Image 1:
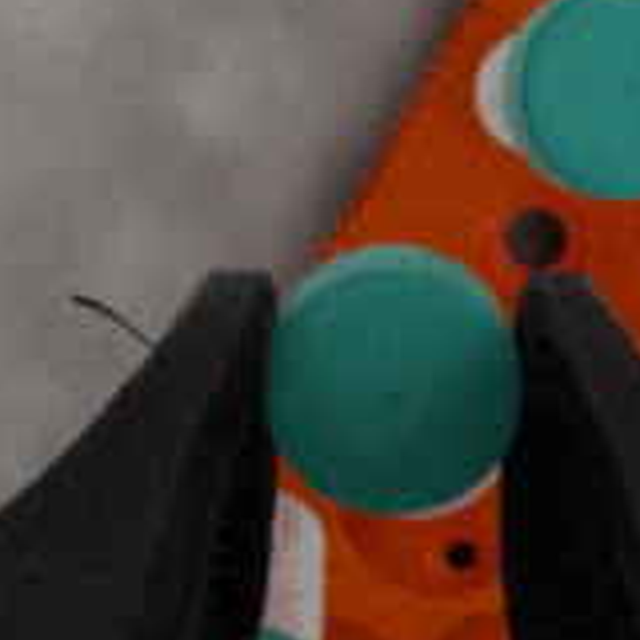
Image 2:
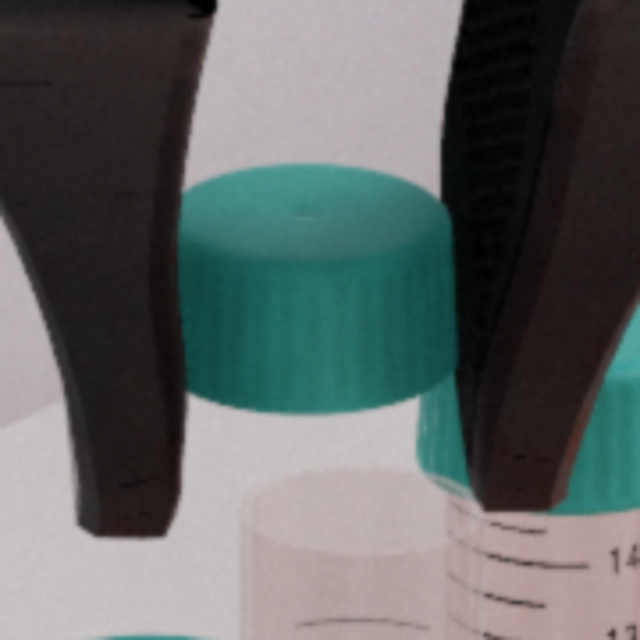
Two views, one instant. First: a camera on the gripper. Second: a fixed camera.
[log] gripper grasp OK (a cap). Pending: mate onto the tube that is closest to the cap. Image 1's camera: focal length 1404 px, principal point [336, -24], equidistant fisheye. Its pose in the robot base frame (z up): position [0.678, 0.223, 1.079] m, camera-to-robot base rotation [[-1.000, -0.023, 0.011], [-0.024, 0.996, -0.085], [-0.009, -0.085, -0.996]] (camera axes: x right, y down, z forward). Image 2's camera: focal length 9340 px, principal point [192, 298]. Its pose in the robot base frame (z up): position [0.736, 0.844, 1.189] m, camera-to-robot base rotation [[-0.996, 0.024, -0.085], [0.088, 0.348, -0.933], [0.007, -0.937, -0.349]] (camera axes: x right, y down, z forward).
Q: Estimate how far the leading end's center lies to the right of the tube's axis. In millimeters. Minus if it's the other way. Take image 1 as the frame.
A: -3.0

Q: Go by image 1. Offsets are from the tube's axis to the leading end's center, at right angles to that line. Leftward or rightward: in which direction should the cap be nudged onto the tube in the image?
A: Rightward

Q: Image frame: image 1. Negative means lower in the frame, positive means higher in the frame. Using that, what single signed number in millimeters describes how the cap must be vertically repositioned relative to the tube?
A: -7.8 mm

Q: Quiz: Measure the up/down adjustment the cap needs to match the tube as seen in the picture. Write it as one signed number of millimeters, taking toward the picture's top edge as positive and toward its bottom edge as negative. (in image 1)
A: -7.8 mm

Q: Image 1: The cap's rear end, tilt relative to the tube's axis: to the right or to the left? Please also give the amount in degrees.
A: 1° left
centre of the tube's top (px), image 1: [420, 432]
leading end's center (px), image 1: [391, 366]
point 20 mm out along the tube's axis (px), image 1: [433, 492]
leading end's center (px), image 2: [306, 356]
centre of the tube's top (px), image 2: [362, 508]
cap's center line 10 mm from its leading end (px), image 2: [306, 221]
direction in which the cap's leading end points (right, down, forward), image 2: [0.00, 0.92, 0.38]
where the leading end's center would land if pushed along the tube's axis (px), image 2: [304, 468]
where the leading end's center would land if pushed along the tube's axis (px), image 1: [388, 349]

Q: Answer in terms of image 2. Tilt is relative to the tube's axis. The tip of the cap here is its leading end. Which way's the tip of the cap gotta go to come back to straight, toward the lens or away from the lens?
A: Toward

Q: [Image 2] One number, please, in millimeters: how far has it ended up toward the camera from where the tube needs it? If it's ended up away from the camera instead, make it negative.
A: -7.4 mm

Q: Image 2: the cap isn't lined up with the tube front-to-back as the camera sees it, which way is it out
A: back, away from the camera
